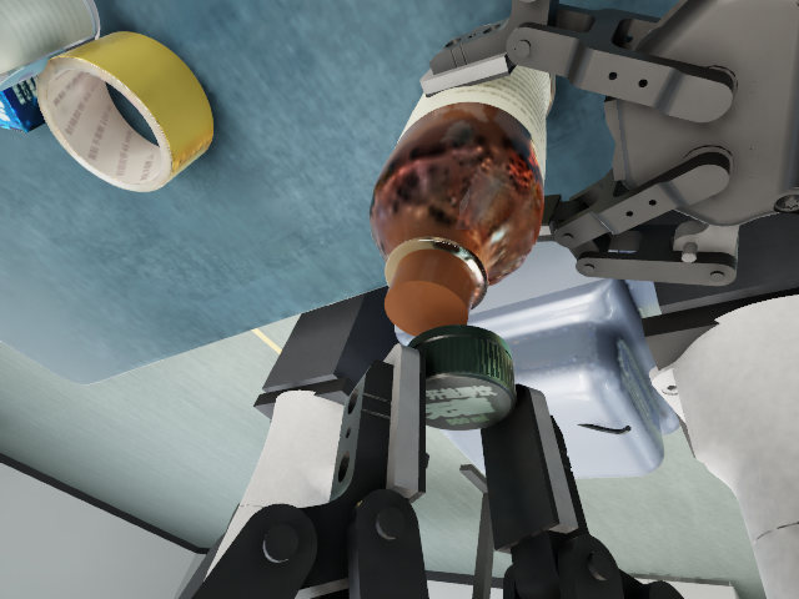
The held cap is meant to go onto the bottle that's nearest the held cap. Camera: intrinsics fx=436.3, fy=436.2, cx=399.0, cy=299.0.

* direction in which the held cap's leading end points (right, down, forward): [0.06, -0.73, 0.68]
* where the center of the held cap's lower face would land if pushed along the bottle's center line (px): (460, 335)
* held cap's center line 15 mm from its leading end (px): (458, 404)
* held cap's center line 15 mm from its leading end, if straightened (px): (448, 402)
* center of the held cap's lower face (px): (456, 357)
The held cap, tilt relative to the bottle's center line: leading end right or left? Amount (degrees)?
left, 10.2 degrees
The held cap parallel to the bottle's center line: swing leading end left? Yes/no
no
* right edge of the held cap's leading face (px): (509, 362)
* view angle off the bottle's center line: 48.7 degrees
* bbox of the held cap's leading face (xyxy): [403, 323, 511, 386]
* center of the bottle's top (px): (425, 312)
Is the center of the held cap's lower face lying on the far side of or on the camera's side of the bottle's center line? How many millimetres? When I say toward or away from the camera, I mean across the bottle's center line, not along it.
far side, 6.8 mm
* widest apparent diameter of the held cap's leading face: 108 px
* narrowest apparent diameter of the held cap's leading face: 62 px
